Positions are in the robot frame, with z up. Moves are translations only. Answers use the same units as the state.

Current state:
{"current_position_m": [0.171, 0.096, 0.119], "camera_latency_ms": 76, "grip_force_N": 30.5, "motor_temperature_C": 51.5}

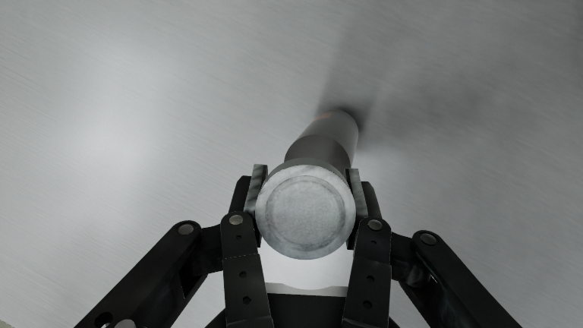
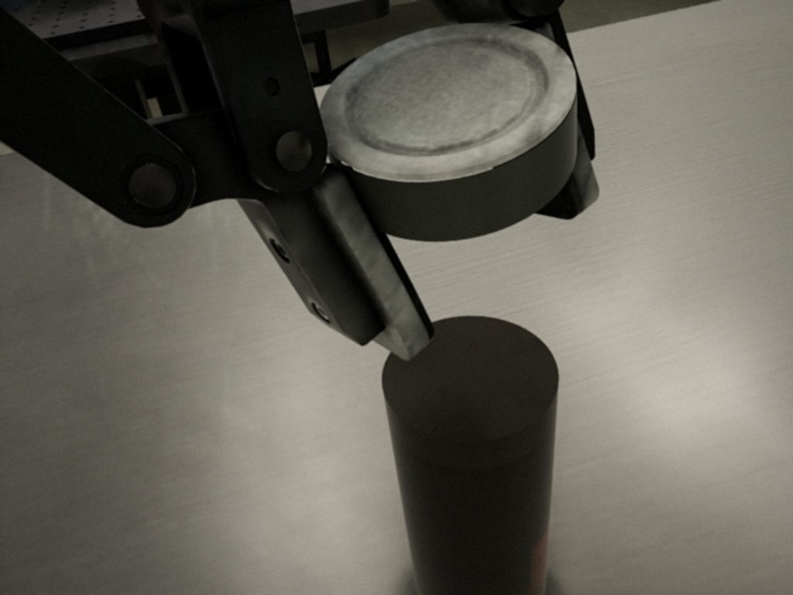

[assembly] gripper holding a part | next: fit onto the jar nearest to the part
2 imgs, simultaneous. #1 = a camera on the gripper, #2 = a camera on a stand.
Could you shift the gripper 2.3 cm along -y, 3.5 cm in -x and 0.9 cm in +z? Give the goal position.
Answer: [0.136, 0.073, 0.128]

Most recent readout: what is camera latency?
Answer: 76 ms
